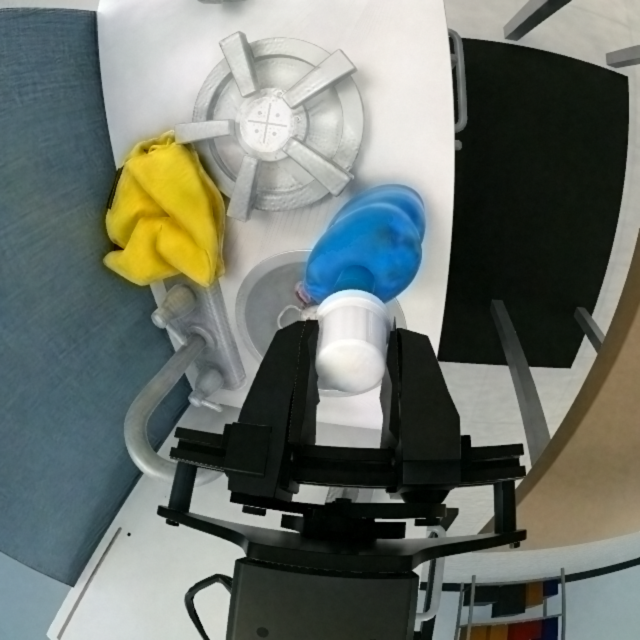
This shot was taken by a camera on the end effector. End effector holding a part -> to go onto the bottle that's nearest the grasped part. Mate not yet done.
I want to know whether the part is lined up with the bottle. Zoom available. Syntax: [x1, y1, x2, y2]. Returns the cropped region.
[280, 270, 450, 440]
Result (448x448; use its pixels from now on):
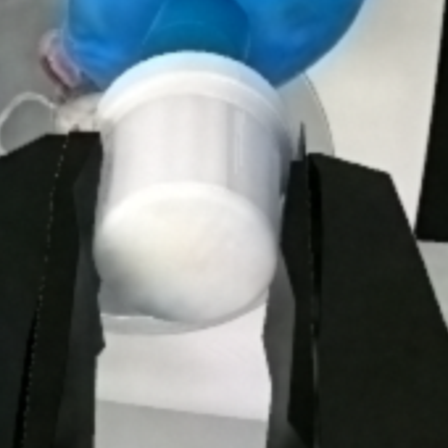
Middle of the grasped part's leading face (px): (191, 137)
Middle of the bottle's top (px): (190, 67)
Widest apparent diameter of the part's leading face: 199 px
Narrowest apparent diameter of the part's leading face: 165 px
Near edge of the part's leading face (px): (220, 52)
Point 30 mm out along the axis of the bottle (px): (145, 189)
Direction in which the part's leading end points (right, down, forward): [0.11, -0.55, 0.83]
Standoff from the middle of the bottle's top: 19.1 mm
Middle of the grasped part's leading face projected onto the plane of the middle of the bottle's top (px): (213, 66)
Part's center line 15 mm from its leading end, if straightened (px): (168, 210)
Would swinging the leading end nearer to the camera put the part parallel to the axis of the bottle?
Yes
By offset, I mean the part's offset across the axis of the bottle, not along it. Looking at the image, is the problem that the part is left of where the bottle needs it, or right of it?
It's right of it.
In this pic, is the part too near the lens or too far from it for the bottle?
Too near
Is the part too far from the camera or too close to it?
Too close to the camera, by 1.5 mm.
